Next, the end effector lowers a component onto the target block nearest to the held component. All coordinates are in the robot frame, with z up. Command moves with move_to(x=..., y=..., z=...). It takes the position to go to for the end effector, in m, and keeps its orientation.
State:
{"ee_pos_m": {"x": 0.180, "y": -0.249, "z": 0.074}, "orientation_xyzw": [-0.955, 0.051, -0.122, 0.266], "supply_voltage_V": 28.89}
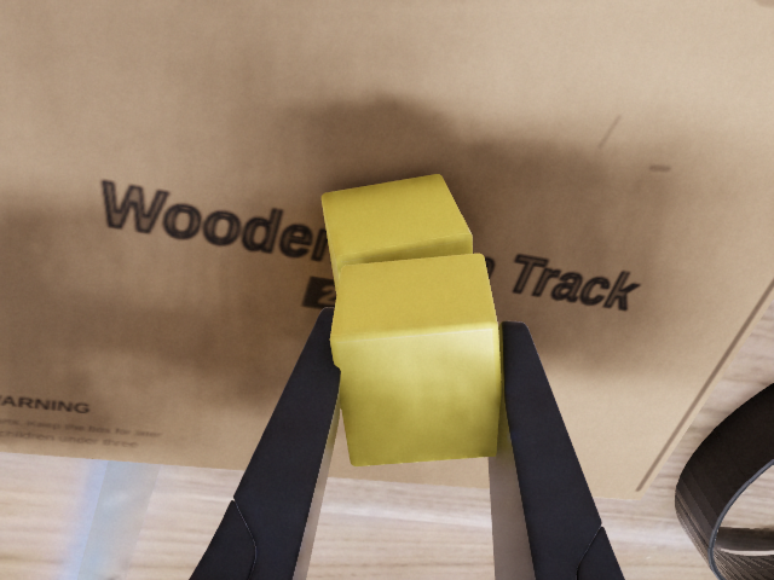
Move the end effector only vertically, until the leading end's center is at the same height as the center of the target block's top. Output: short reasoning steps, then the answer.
Now at {"x": 0.180, "y": -0.249, "z": 0.074}
Move by {"x": 0.000, "y": 0.000, "z": -0.006}
x: 0.180 + 0.000 = 0.180
y: -0.249 + 0.000 = -0.249
z: 0.074 - 0.006 = 0.068
=> move_to(x=0.180, y=-0.249, z=0.068)
